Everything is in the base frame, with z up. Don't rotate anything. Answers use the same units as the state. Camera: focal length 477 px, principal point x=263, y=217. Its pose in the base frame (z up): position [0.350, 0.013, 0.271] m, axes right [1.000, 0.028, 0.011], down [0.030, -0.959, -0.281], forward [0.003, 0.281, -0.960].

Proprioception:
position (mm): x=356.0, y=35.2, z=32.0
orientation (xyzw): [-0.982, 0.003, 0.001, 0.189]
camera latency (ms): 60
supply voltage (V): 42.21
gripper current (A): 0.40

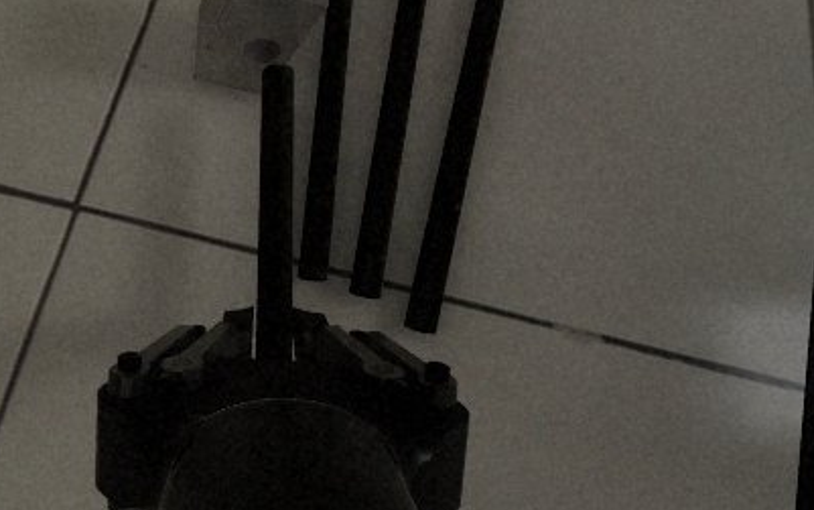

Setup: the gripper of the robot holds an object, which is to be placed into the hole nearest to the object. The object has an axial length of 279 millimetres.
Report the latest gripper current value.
0.40 A
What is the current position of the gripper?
x=356.0, y=35.2, z=32.0
